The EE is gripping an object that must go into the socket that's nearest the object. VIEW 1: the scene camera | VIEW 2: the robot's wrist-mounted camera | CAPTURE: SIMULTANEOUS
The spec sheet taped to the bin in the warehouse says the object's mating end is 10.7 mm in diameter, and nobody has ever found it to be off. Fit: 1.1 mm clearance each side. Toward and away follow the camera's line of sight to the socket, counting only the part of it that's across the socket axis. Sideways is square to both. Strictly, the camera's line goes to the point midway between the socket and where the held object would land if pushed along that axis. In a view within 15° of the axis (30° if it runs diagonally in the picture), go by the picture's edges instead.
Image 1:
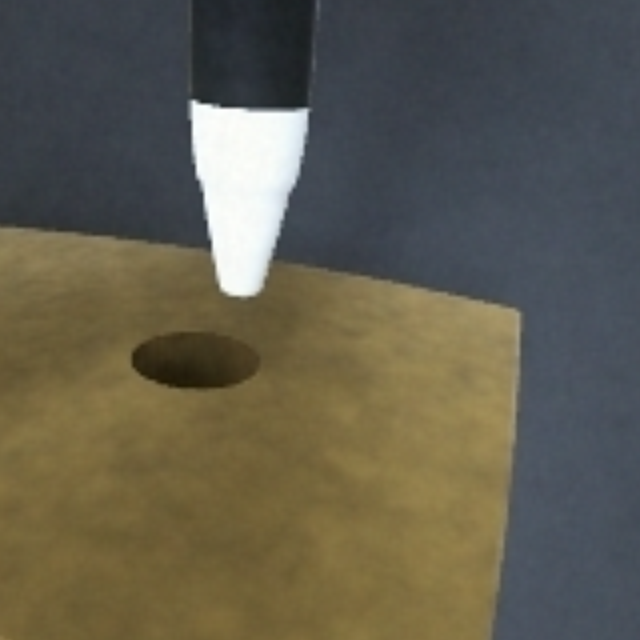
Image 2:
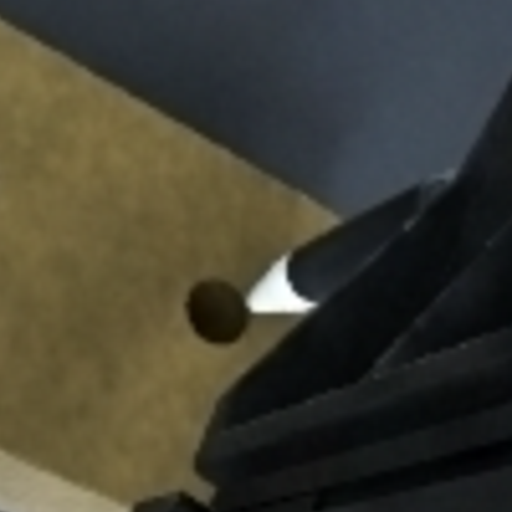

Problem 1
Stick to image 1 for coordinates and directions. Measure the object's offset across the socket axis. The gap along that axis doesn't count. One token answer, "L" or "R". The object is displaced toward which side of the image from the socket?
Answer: R
